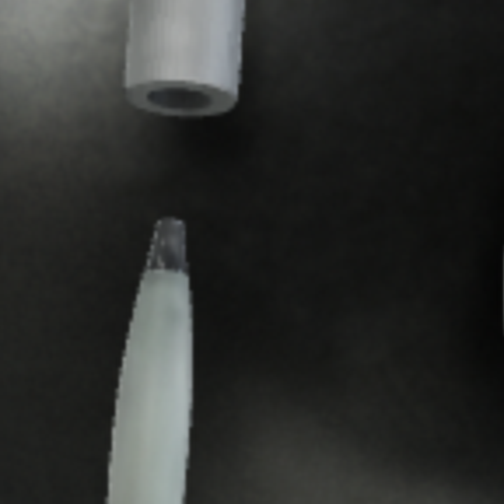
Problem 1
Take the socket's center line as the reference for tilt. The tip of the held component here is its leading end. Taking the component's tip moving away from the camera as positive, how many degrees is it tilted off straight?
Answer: 6°
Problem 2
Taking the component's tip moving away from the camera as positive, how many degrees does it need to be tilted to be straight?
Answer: -6°
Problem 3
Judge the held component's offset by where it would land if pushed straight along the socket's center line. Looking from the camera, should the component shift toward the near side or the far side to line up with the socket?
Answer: Far side
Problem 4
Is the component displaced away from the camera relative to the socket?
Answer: No
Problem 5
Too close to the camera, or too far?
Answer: Too close.
